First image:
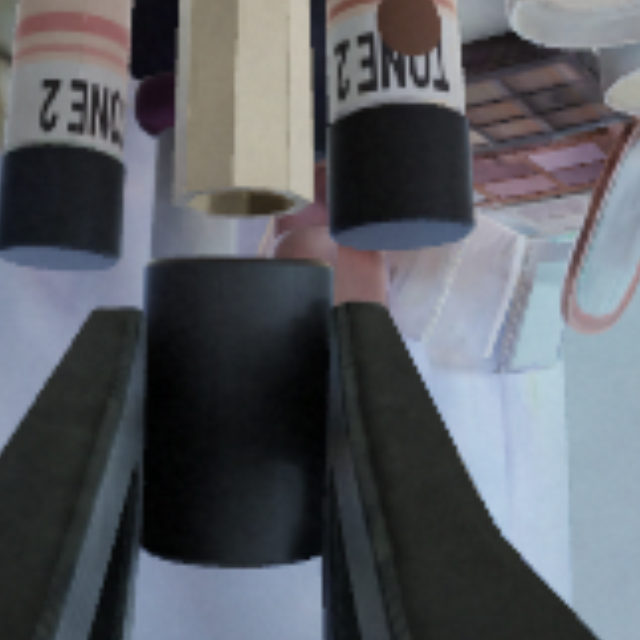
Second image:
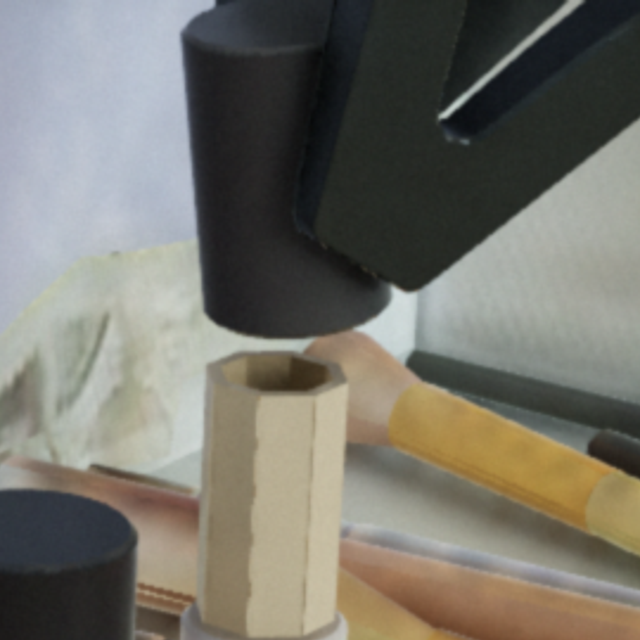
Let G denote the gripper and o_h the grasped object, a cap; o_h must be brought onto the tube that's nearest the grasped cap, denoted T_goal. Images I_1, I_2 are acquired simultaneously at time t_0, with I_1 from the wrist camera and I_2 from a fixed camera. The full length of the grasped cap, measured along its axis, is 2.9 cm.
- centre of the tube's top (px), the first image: [243, 204]
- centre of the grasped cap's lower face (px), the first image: [239, 262]
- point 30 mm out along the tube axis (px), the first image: [239, 498]
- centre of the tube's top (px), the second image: [277, 373]
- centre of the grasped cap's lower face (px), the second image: [298, 307]
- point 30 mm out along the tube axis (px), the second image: [293, 75]
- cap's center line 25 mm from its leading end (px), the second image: [280, 61]
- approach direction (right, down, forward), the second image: [-0.05, 0.94, 0.34]
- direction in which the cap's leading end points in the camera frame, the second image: [0.07, 0.92, 0.39]
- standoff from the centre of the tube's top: 0.0065 m
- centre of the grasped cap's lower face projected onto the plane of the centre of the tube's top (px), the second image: [294, 370]
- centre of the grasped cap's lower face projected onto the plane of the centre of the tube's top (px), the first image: [239, 199]
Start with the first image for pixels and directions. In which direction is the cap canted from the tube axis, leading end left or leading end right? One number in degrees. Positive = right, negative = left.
0.3
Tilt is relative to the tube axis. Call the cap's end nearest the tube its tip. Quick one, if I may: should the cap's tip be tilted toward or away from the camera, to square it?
Away
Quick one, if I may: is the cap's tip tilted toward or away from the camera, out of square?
Toward
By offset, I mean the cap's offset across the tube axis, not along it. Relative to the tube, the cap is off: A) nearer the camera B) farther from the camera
A
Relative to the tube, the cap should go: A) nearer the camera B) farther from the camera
B
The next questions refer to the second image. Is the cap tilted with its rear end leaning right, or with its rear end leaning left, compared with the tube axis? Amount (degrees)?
left, 6.9°
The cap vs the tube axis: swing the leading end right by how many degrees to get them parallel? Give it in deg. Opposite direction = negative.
-6.9
